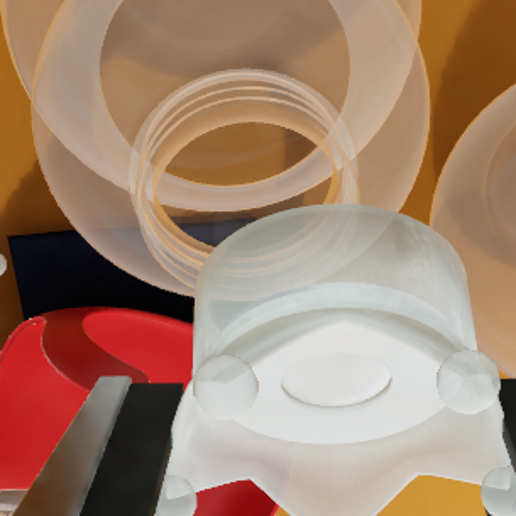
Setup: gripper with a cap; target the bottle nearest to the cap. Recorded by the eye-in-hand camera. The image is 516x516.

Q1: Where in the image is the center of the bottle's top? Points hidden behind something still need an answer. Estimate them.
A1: (252, 212)

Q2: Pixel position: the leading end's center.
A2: (331, 295)

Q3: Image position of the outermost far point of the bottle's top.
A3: (272, 302)

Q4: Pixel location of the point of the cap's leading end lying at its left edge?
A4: (197, 309)

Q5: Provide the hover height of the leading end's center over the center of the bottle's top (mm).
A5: 36 mm

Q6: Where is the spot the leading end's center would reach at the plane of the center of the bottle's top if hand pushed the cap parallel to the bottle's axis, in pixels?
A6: (302, 181)

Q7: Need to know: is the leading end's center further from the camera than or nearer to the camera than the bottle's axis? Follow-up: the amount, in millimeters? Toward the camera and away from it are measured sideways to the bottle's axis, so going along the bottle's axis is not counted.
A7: nearer, 4 mm

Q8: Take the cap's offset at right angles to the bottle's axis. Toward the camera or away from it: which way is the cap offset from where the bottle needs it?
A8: Toward

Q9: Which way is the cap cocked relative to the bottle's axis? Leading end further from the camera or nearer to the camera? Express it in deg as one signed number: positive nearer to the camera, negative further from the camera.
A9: 18.1

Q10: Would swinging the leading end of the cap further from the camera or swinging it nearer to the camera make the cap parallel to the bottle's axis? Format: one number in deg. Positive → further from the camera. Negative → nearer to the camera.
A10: 18.1
